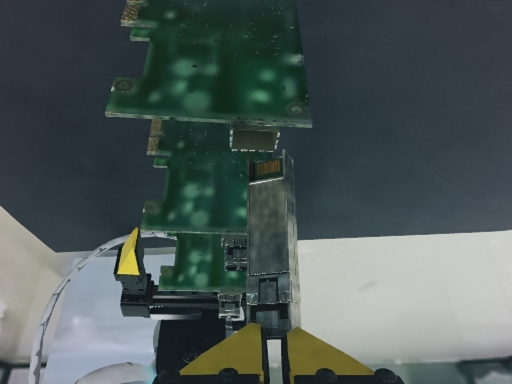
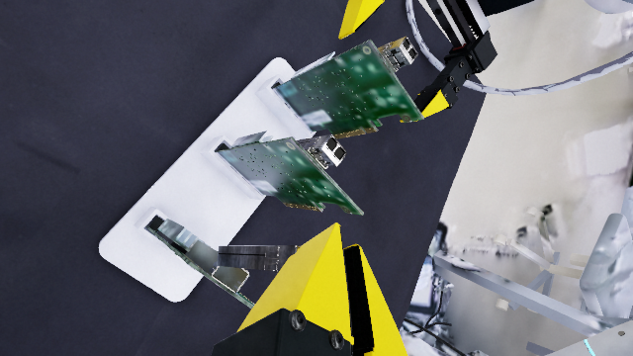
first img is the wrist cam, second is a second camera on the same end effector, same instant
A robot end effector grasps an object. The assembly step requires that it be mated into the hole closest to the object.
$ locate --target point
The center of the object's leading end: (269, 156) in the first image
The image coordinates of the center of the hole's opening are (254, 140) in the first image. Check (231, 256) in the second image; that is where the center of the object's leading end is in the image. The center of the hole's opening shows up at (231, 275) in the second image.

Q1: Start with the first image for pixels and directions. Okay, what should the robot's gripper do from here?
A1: Swing the object's back end 11° towards the camera, pivoting on its leading end. Twist it 30° clockwise, as seen from its back end. Shift the object 5.0 mm left and 7.0 mm towards the camera. Then slide it straight in.
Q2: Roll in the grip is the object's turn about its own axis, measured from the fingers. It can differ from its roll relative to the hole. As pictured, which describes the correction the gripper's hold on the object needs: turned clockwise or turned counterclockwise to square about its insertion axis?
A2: It needs to be turned clockwise.
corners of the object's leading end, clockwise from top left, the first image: (245, 155), (284, 146), (293, 157), (256, 165)
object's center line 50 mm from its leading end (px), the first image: (273, 313)
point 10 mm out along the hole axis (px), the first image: (254, 165)
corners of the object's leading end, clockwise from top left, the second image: (217, 245), (245, 247), (243, 266), (215, 265)
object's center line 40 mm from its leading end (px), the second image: (282, 258)
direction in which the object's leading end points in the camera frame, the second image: [-0.64, 0.15, 0.75]
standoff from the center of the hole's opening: 1.3 mm
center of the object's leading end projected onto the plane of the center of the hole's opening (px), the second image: (230, 256)
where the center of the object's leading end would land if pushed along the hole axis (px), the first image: (269, 153)
